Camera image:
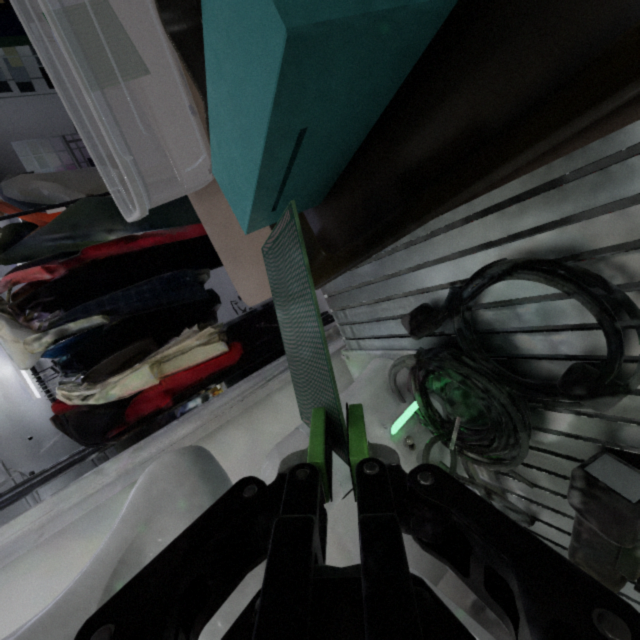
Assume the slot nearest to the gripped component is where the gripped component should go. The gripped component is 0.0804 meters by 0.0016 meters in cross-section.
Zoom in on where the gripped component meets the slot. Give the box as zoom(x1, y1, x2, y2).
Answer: zoom(40, 90, 430, 480)
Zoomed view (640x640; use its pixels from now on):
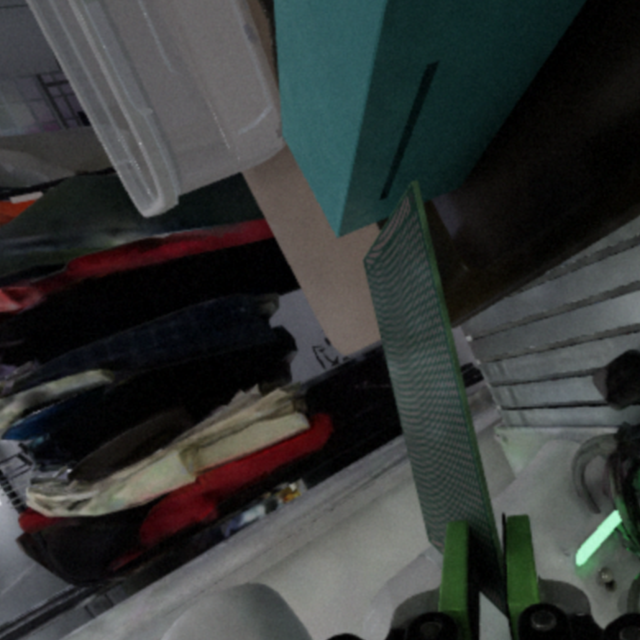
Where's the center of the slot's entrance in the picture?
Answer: (402, 146)
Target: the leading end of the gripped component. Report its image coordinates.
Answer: (384, 228)
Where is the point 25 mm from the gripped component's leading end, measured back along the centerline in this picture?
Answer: (401, 302)
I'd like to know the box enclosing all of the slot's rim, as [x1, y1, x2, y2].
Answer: [379, 60, 440, 200]
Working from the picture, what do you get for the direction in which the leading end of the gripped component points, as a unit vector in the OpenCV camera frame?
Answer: [-0.22, -0.97, -0.05]
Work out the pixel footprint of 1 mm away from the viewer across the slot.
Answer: 1.2
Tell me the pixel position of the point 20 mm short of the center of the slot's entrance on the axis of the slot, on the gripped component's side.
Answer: (430, 201)
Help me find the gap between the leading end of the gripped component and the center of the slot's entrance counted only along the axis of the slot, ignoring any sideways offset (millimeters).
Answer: 21.5
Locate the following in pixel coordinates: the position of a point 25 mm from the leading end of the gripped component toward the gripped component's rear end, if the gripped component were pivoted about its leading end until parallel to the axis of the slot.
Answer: (419, 295)
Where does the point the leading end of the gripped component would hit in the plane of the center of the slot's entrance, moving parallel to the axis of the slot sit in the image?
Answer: (353, 170)
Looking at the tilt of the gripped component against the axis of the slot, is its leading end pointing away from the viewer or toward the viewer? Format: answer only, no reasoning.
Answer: away
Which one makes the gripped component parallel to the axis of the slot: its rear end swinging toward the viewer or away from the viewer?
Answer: away
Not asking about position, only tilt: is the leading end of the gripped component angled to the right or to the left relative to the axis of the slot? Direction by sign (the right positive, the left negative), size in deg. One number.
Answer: 15
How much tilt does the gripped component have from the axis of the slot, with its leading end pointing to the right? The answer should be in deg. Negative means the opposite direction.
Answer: 15
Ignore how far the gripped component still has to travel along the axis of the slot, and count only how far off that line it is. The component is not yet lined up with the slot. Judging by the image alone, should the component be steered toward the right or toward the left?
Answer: Toward the right
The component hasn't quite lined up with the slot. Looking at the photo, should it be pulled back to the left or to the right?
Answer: It should be pulled back to the right.
